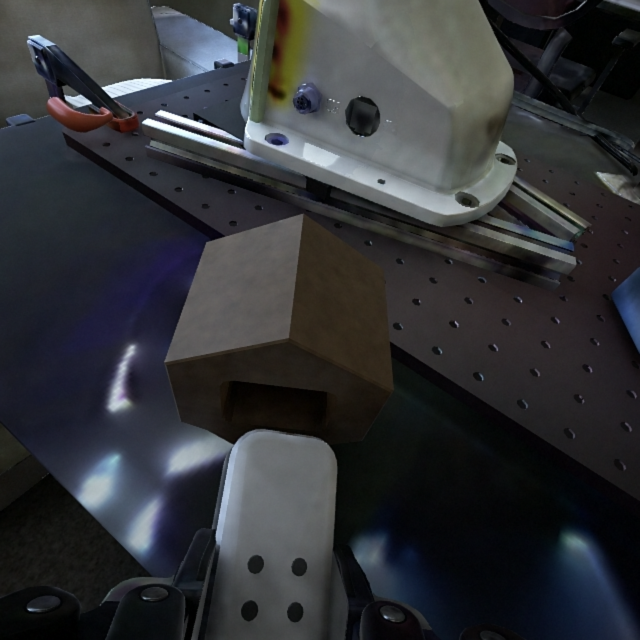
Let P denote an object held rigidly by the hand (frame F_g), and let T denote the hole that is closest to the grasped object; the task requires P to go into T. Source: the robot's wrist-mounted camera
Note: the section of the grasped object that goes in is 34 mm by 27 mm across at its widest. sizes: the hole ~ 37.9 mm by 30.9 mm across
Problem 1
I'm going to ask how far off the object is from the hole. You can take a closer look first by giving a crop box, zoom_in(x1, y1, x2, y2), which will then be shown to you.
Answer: zoom_in(130, 290, 480, 640)
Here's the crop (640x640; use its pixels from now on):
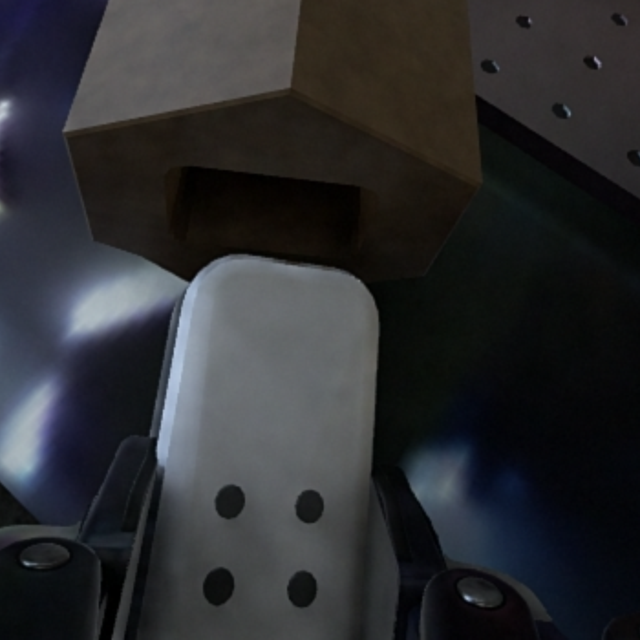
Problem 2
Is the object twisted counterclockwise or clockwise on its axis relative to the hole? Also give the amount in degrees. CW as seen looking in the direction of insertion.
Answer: 10° clockwise
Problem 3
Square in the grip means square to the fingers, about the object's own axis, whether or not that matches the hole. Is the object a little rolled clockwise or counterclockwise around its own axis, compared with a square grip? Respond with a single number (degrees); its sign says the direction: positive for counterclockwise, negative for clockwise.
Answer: -10
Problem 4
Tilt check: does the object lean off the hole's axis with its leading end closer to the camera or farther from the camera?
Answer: closer
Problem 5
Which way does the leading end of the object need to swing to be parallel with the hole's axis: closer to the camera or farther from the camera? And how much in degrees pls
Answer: 11° farther
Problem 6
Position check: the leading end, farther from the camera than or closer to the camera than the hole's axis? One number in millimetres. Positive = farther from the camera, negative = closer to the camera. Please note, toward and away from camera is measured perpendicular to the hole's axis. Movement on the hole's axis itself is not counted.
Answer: 6.2
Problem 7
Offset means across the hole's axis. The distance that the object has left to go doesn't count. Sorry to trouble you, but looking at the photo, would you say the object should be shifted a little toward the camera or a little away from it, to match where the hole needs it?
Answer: toward
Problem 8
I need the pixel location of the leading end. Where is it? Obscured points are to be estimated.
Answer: (278, 270)
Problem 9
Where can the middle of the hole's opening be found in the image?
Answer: (268, 216)
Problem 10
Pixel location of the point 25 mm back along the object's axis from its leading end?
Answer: (260, 420)
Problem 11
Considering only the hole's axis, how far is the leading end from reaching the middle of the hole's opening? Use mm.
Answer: 7.6 mm
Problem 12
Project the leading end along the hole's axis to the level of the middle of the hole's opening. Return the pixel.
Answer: (282, 232)
